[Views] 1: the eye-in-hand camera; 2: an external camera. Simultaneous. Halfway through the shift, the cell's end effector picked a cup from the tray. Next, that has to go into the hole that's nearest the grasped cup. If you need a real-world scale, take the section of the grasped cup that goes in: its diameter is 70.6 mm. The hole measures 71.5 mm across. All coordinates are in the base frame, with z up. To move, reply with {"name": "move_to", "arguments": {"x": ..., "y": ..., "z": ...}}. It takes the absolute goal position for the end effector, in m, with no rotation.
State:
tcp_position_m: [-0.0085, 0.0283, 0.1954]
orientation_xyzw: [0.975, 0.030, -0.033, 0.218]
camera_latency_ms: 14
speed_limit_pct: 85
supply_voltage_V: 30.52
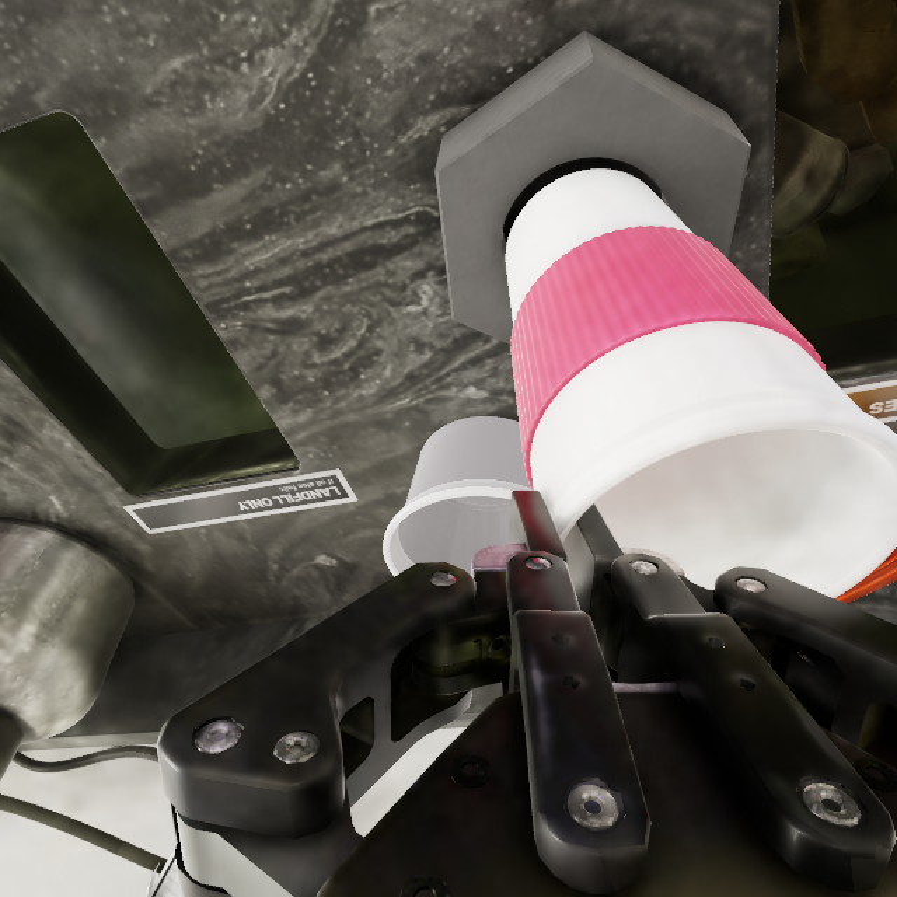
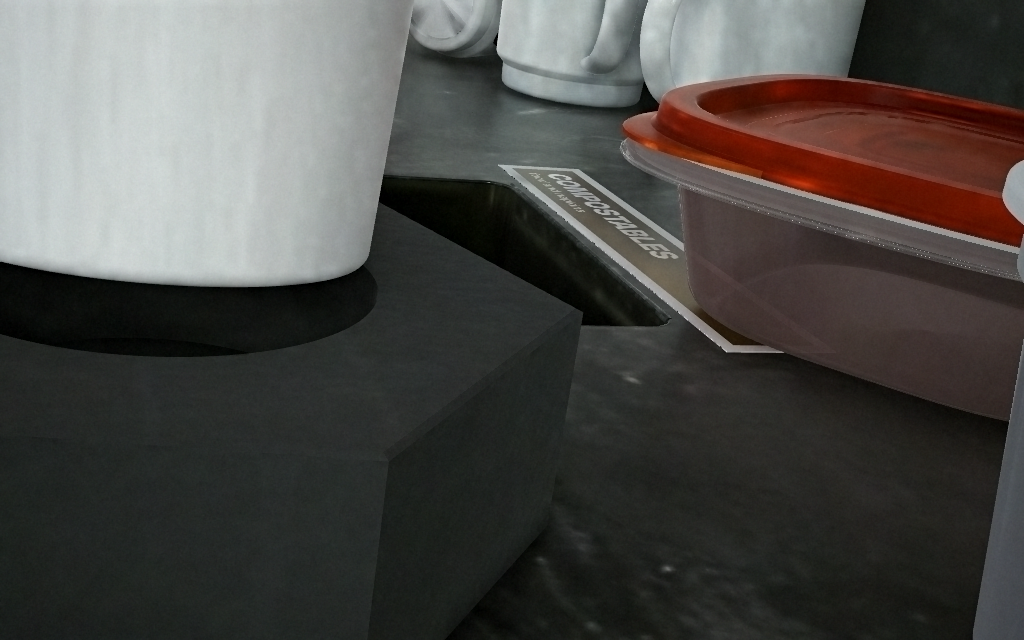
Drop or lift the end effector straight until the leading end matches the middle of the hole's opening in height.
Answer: {"name": "move_to", "arguments": {"x": -0.0085, "y": 0.0283, "z": 0.1908}}

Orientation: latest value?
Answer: [0.975, 0.030, -0.033, 0.218]
